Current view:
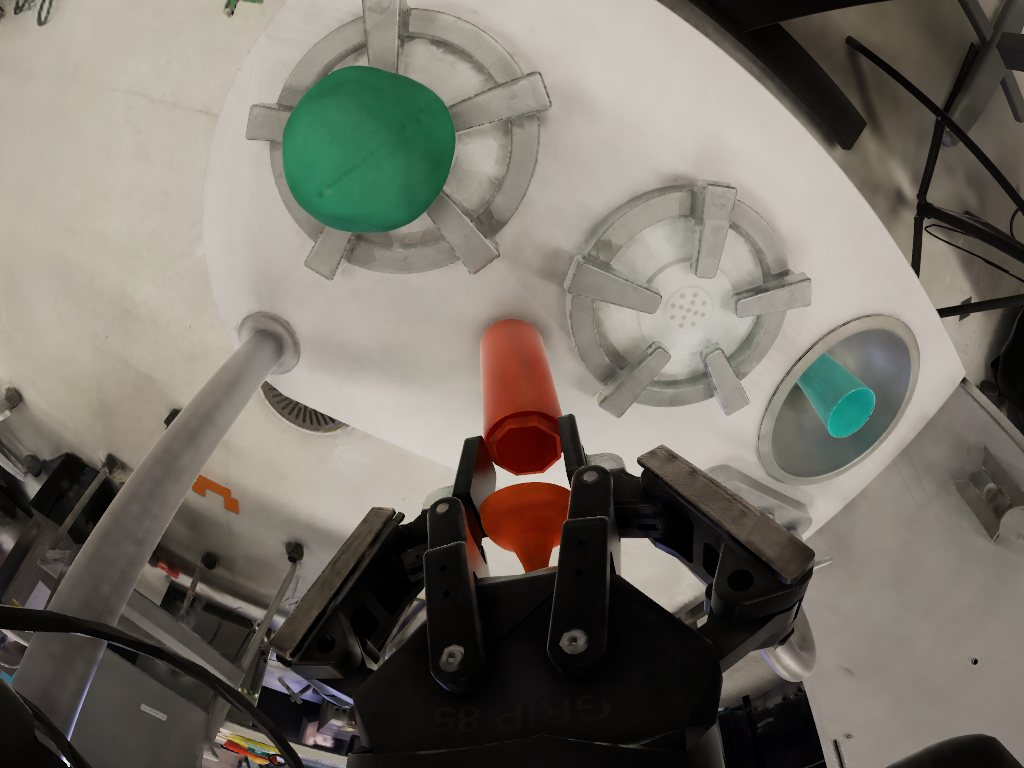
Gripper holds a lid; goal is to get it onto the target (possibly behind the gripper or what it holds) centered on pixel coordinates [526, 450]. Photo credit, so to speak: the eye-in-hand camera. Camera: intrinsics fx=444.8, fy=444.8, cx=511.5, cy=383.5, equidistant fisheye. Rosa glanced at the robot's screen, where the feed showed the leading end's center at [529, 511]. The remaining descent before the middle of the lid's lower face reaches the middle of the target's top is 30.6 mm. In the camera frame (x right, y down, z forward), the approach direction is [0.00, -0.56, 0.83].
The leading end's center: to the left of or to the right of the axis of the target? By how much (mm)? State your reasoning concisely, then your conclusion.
Leading end at [529, 511], target at [526, 450]
Gap along the axis ≈ 30.6 mm
Pushed straight on, it lands at [526, 452]
Its miss has a component of 0.4 px right
Scale that way ≈ 2.51 px/mm
Offset = 0.4 / 2.51 = 0.2 mm
=> 0.2 mm right
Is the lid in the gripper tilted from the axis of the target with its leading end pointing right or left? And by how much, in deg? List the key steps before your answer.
Leading end at [529, 511]
20 mm back along its center line: [532, 561]
If it were straight, that would be at [531, 558]
The difference has a component of 1.6 px right
At about 3.12 px/mm, that's 1.6 / 3.12 = 0.5 mm
Its back end leans asin(0.5 / 20) = 1° that way, so its leading end points left
=> 1 degree left
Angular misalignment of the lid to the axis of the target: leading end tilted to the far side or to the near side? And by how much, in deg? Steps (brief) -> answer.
If it were straight, the lid would be seen about 51° from end-on
It's seen about 56° from end-on
Its back end leans 56 - 51 = 5° to the far side, so its leading end points to the near side
=> 5 degrees to the near side
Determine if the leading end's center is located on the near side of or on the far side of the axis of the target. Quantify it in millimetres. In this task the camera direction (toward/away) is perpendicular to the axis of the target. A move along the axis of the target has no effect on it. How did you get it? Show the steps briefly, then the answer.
Leading end at [529, 511], target at [526, 450]
Gap along the axis ≈ 30.6 mm
Pushed straight on, it lands at [526, 452]
Its miss has a component of 1.4 px to the far side
Scale that way ≈ 1.83 px/mm
Offset = 1.4 / 1.83 = 0.8 mm
=> 0.8 mm to the far side
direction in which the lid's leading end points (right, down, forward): [-0.04, -0.64, 0.77]
